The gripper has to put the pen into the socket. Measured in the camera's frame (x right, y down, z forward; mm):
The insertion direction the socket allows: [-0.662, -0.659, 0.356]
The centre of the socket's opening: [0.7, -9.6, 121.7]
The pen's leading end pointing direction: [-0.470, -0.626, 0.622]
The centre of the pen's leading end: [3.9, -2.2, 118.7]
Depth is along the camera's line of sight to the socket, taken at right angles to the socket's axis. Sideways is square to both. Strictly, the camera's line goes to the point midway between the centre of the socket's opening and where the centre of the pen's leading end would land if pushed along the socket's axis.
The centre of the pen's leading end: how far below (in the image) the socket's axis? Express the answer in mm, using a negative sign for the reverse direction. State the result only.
2.9
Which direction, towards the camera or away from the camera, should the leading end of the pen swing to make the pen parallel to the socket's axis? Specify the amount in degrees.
towards, 18 deg
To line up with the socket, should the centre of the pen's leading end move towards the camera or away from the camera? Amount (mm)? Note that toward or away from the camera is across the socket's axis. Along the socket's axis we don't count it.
away, 0.3 mm
